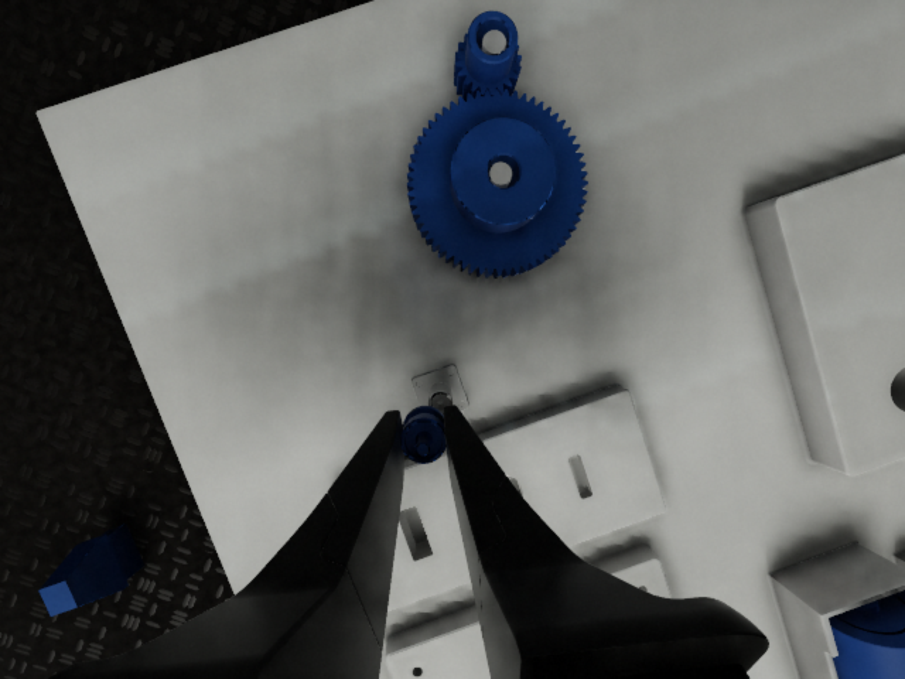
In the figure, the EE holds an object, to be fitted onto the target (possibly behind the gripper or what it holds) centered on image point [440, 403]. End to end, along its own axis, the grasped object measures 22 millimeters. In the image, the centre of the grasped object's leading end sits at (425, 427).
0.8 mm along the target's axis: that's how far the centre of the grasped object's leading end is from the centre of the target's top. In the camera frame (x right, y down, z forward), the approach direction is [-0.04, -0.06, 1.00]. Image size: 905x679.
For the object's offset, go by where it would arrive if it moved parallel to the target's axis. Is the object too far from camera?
Yes

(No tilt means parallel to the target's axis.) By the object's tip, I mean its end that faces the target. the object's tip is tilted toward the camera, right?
no

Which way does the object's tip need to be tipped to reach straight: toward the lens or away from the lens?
Toward the lens, by 2.0°.

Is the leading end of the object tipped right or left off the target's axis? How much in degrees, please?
Left, 0.3°

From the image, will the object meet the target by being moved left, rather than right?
No

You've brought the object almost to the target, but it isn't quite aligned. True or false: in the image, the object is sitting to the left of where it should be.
True
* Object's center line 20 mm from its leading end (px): (423, 446)
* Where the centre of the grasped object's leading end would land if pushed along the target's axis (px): (425, 426)
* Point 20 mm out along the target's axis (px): (440, 420)
